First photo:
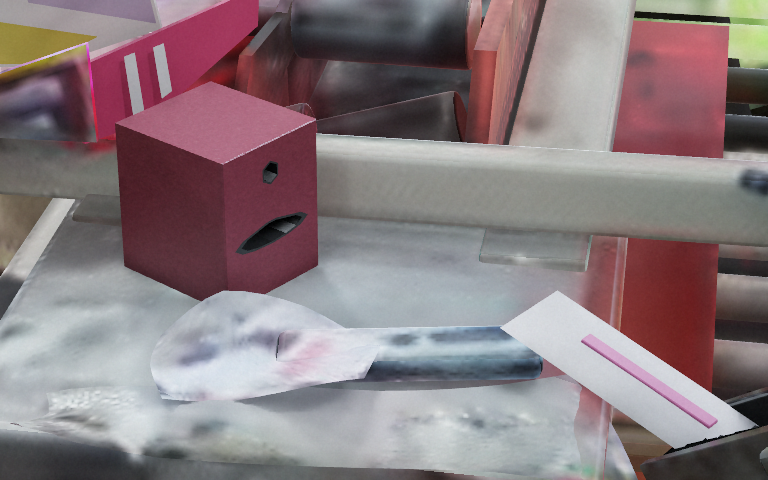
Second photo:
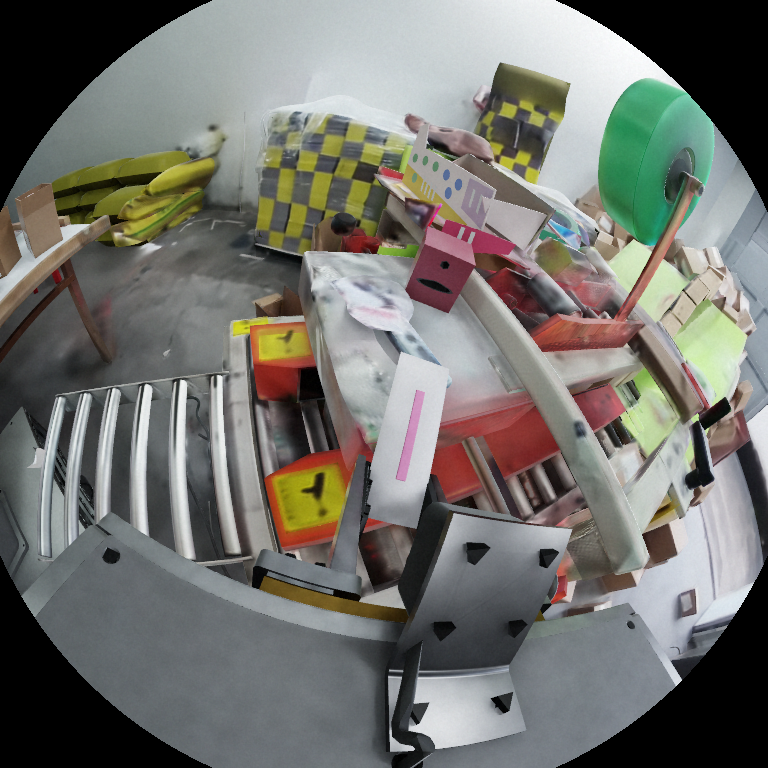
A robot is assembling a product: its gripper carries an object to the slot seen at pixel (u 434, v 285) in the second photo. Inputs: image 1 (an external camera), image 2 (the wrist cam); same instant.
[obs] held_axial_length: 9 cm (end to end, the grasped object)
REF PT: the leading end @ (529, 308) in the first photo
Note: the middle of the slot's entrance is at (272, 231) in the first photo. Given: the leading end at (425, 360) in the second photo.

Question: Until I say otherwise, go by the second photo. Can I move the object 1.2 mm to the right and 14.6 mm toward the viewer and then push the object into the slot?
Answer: Not yet. That move goes the wrong way. Swing the object's tail end 4° to the right and 14° toward the viewer, pivoting on its leading end. Shift the object 1.2 mm to the right and 14.6 mm away from the viewer. Then guide it straight in.

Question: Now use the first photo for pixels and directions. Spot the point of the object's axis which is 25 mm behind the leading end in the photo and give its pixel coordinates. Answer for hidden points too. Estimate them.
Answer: (592, 352)

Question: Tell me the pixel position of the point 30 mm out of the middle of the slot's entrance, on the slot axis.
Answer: (337, 258)

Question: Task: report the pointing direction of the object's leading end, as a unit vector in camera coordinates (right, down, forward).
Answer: [-0.74, -0.51, 0.43]

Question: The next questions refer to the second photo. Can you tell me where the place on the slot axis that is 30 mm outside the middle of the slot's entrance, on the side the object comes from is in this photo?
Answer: (433, 303)

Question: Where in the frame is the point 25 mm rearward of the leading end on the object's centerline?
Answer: (417, 399)

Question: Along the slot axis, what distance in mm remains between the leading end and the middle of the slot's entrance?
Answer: 113.5 mm

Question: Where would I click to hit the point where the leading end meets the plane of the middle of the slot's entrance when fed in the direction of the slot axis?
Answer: (434, 271)

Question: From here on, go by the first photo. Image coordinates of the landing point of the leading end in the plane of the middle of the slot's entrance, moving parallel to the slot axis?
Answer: (259, 202)

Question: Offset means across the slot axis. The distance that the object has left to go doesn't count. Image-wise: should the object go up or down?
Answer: Down

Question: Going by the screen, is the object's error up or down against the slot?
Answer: The error is up on the screen.
